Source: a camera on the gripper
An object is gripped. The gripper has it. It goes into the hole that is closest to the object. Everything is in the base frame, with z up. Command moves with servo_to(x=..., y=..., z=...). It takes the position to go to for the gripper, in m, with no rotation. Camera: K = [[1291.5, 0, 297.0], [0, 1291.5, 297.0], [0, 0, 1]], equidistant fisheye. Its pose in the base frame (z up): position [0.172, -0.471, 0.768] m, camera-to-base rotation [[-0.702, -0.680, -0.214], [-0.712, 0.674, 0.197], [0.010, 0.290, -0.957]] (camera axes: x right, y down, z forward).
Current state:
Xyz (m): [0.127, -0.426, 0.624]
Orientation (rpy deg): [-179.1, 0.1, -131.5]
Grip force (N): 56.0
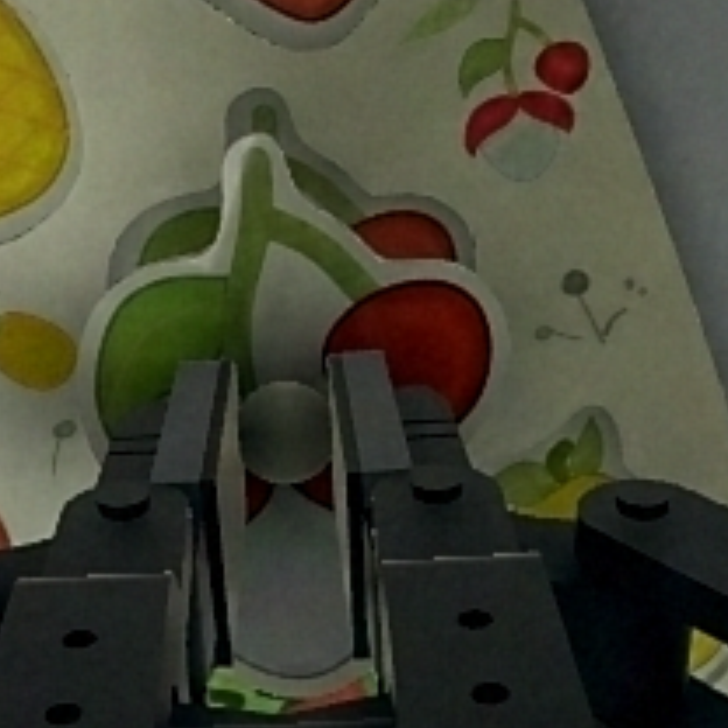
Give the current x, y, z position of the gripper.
[0.127, -0.426, 0.624]
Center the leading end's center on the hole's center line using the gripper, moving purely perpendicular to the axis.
servo_to(x=0.127, y=-0.427, z=0.624)
